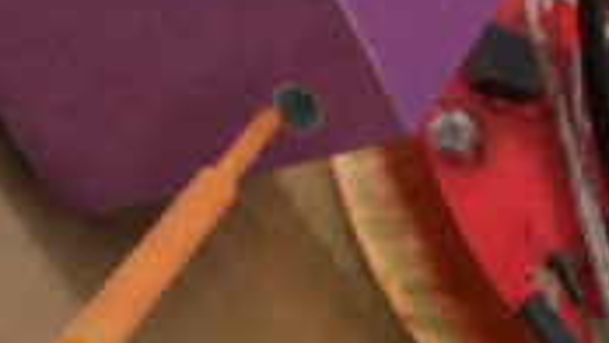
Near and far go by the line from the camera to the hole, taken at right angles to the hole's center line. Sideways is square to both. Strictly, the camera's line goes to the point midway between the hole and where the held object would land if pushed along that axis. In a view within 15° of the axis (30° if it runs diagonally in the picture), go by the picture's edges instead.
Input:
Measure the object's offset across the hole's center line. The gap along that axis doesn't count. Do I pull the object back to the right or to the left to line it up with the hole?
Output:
right

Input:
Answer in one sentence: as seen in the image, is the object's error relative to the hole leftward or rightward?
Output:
Its error is leftward.

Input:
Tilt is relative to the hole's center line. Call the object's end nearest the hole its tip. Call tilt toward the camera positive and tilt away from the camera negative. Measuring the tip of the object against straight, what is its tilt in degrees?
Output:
-3°
